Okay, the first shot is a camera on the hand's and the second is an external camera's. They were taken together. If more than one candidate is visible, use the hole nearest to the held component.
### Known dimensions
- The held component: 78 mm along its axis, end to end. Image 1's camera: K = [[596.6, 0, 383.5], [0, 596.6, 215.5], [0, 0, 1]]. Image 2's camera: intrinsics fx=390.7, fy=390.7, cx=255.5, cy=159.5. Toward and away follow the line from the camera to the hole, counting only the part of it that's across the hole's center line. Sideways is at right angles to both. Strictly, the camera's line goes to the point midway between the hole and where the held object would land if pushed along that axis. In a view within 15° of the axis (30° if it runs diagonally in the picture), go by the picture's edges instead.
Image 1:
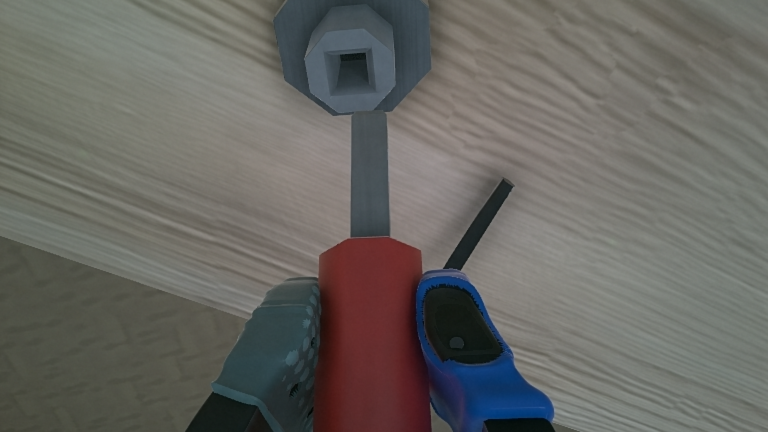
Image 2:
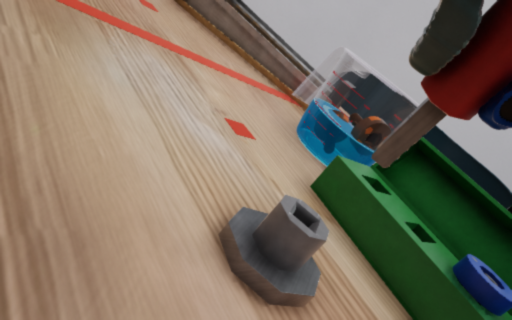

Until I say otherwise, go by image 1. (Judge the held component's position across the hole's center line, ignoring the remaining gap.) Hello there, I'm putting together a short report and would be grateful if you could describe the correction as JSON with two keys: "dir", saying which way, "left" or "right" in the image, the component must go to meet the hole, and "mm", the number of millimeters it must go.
{"dir": "left", "mm": 5.8}

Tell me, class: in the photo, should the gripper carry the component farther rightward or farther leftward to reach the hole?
It should carry it farther leftward.

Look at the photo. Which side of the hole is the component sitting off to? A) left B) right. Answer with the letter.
B

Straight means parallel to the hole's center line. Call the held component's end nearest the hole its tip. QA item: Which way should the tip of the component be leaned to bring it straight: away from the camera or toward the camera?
The tip should be leaned 23° away from the camera.

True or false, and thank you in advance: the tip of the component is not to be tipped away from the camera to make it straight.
False

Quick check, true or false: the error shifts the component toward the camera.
True

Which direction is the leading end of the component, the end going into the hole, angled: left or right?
left

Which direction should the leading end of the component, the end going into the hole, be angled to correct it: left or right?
right
